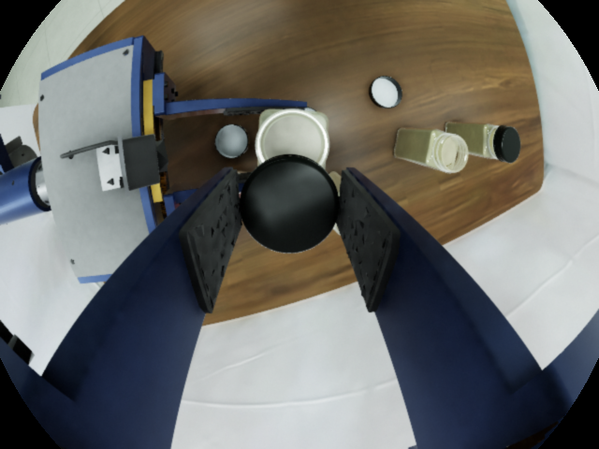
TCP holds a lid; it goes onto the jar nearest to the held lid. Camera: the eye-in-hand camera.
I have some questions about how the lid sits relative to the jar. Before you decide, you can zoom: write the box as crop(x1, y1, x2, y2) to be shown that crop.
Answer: crop(140, 40, 420, 320)
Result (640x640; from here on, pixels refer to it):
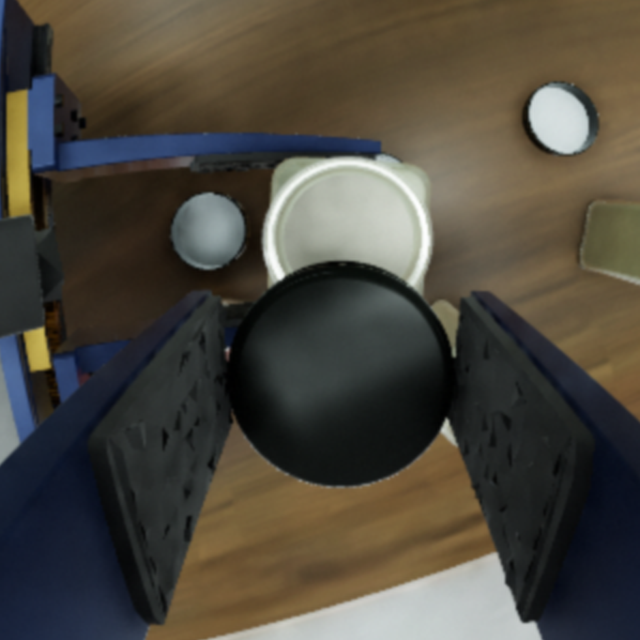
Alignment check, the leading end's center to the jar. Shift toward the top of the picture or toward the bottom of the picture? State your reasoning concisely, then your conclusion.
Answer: Leading end at (341, 368), jar at (347, 240)
Gap along the axis ≈ 16.0 mm
Pushed straight on, it lands at (342, 347)
Its miss has a component of 107.0 px toward the bottom of the picture
Scale that way ≈ 4.52 px/mm
Offset = 107.0 / 4.52 = 23.7 mm
So: Up
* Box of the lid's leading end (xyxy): [236, 261, 446, 466]
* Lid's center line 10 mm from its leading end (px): (340, 379)
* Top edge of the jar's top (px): (347, 157)
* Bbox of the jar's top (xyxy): [265, 159, 431, 321]
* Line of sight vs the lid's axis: 12 deg
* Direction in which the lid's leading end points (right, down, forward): [-0.03, -0.30, 0.95]
